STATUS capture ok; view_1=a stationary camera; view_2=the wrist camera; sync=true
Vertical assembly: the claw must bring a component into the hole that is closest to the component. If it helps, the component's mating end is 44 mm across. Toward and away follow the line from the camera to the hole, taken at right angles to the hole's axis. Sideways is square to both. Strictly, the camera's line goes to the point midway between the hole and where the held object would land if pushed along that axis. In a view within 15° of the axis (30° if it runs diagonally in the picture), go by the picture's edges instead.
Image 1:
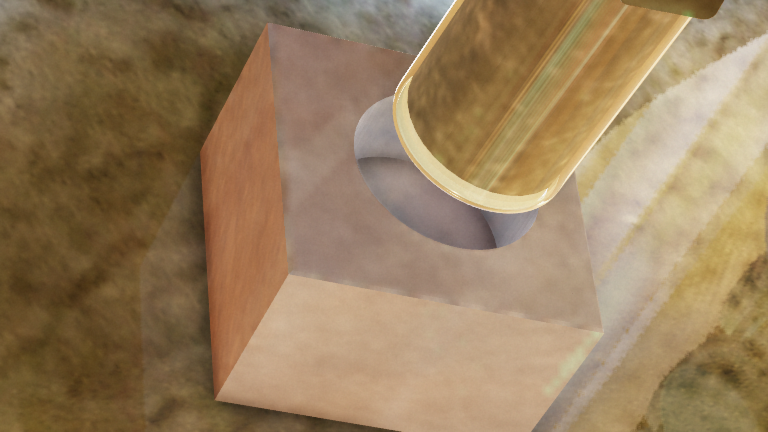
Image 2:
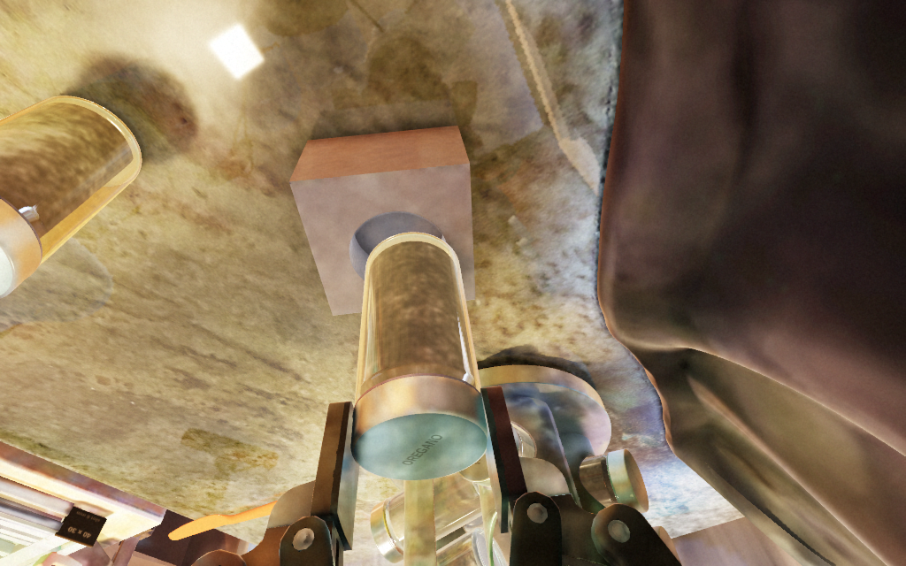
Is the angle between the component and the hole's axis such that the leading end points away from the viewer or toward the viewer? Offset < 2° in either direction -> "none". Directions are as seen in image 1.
none
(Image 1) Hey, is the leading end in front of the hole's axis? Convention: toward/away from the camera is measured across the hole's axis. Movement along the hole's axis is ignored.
No
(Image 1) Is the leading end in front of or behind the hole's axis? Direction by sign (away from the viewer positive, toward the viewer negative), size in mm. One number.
8
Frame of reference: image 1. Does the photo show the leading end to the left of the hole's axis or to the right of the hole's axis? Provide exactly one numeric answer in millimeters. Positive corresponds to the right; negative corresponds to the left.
2
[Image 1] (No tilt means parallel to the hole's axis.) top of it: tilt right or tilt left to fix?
left
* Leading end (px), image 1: [474, 143]
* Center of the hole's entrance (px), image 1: [447, 169]
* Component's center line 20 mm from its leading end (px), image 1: [514, 87]
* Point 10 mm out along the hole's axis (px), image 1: [465, 141]
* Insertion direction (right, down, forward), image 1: [-0.38, 0.62, 0.69]
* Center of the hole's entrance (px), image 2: [399, 254]
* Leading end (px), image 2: [413, 267]
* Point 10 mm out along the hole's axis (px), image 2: [399, 266]
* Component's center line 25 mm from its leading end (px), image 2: [414, 304]
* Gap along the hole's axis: 4 mm
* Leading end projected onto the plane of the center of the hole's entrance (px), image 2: [412, 262]
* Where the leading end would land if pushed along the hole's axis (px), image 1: [466, 155]
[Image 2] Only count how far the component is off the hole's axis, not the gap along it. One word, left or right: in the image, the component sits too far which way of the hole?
right
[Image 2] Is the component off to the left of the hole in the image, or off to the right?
It's off to the right.
